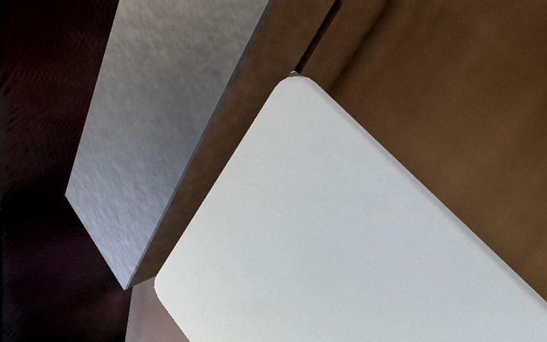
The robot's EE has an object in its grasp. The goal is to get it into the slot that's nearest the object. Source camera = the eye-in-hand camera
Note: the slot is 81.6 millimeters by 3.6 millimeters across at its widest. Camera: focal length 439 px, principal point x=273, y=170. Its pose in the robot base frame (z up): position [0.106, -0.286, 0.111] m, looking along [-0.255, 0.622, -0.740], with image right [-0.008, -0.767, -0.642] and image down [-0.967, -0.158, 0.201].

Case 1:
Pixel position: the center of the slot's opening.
x=283, y=93
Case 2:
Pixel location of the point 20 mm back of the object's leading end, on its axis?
x=260, y=258
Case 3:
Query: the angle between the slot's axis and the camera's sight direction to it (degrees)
64
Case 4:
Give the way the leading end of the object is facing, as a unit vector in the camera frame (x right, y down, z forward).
[-0.65, -0.70, 0.28]
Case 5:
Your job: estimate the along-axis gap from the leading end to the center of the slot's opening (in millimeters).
8.6
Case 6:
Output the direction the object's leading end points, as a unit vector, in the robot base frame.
[0.61, 0.79, 0.07]
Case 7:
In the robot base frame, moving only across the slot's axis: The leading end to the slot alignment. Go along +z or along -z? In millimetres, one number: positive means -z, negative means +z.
+20.6
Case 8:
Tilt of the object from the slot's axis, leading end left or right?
left
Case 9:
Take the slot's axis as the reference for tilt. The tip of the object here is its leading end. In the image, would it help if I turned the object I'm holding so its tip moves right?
Yes
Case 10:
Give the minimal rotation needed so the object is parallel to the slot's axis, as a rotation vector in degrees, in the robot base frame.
[-3, 2, 1]
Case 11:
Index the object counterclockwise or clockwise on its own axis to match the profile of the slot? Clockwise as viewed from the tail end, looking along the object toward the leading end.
counterclockwise
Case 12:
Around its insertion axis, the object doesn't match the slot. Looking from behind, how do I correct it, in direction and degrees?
Counter-clockwise by 3°
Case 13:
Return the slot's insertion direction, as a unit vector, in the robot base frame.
[0.60, 0.80, 0.00]
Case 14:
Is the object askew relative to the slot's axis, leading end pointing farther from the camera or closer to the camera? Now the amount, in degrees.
4° closer
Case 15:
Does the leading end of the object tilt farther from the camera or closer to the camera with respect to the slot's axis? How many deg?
4° closer
